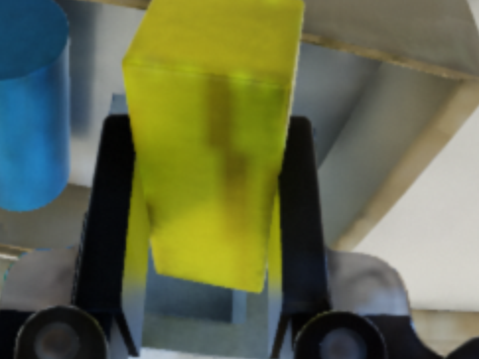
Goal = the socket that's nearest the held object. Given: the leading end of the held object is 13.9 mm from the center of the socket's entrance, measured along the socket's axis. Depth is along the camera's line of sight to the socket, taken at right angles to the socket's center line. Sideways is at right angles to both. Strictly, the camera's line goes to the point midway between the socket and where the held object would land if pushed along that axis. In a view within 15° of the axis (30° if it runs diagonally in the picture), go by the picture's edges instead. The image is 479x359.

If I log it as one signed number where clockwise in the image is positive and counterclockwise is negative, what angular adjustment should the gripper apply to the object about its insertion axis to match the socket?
-9°
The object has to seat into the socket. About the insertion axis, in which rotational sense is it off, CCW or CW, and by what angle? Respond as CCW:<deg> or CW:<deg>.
CW:9
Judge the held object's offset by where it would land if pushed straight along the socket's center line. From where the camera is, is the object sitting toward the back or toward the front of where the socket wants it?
back
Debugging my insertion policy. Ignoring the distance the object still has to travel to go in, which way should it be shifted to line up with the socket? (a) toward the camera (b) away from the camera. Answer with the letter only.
a
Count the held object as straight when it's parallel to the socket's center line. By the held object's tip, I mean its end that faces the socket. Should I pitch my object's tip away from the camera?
Yes.
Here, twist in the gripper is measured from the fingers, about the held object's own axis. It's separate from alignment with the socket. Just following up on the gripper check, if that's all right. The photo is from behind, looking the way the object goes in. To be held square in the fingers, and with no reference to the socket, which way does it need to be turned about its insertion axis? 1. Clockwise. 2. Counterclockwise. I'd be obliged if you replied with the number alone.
2
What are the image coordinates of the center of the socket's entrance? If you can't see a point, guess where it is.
(191, 268)
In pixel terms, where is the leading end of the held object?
(217, 245)
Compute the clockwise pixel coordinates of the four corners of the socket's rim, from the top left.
(139, 214), (248, 229), (245, 324), (127, 310)
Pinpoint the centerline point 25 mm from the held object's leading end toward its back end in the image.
(218, 176)
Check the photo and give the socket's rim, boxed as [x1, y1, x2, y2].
[127, 214, 248, 324]
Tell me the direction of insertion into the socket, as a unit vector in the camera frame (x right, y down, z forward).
[-0.18, 0.54, 0.82]
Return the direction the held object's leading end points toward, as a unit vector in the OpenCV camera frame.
[0.02, 0.64, 0.76]
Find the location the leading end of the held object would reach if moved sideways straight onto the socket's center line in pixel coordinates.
(201, 245)
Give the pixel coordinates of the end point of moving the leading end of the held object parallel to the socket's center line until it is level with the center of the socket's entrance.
(205, 268)
